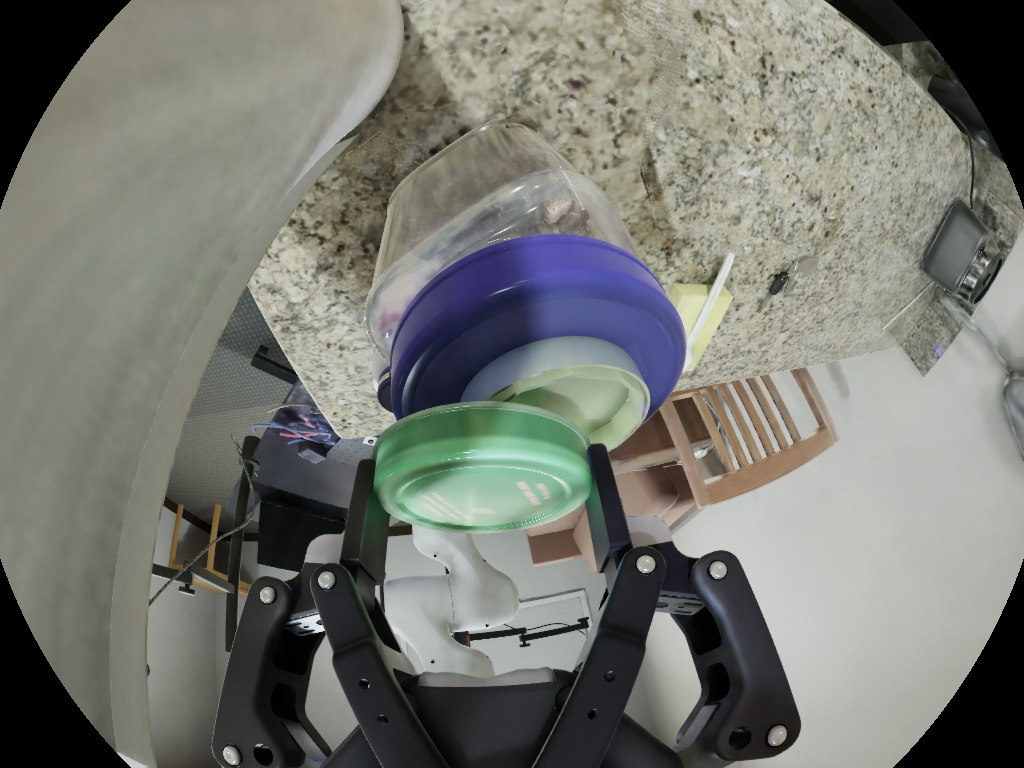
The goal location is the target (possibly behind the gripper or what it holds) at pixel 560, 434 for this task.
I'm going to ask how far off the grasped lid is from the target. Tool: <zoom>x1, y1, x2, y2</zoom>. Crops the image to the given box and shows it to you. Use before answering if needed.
<zoom>190, 168, 790, 768</zoom>
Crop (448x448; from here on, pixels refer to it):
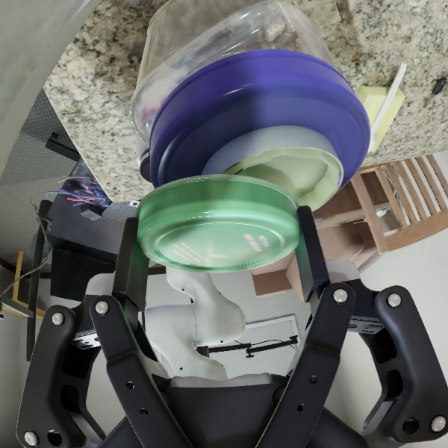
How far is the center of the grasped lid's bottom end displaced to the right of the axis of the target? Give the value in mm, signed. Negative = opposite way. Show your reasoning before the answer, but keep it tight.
Leading end at (218, 221), target at (276, 198)
Gap along the axis ≈ 5.8 mm
Pushed straight on, it lands at (216, 210)
Its miss has a component of 61.3 px to the left
Scale that way ≈ 2.18 px/mm
Offset = 61.3 / 2.18 = 28.1 mm
Final answer: -28.1
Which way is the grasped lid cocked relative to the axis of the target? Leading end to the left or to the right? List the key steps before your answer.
Leading end at (218, 221)
10 mm back along its center line: (219, 241)
If it were straight, that would be at (221, 241)
The difference has a component of 2.3 px to the left
At about 2.31 px/mm, that's 2.3 / 2.31 = 1.0 mm
Its tail end leans asin(1.0 / 10) = 6° that way, so its leading end points to the right
Final answer: Right
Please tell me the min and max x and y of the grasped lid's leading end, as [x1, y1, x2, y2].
[136, 173, 299, 249]
